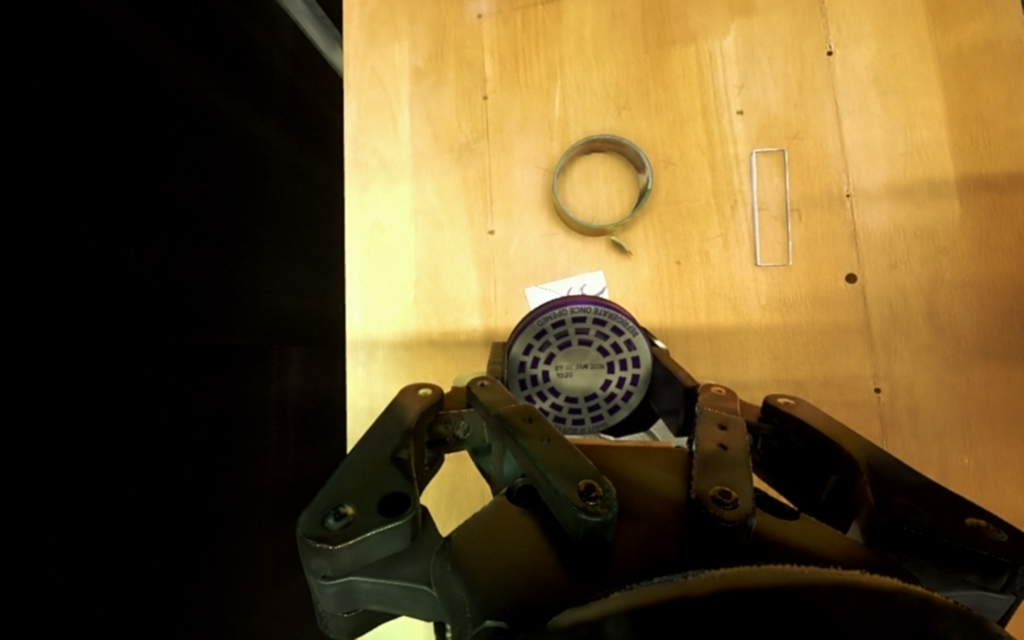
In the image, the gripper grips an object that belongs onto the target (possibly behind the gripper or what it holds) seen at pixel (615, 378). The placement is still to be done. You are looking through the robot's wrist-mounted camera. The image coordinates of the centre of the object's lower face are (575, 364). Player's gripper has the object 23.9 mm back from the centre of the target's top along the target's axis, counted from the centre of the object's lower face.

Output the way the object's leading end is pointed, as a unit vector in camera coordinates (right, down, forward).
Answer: [0.00, -0.34, 0.94]
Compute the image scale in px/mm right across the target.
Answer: 2.0
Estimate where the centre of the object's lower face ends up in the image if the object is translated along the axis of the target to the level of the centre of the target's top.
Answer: (573, 362)
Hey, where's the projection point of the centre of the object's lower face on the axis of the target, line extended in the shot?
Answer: (623, 382)
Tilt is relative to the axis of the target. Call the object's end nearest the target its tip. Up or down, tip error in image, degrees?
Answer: Up 24.4°
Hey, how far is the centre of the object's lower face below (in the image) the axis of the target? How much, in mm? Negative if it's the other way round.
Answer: -7.9
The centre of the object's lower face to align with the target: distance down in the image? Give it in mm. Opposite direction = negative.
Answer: 7.9
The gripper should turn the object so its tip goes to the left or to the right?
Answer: So the tip goes to the right.
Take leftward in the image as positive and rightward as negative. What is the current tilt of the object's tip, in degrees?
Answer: 7.1°
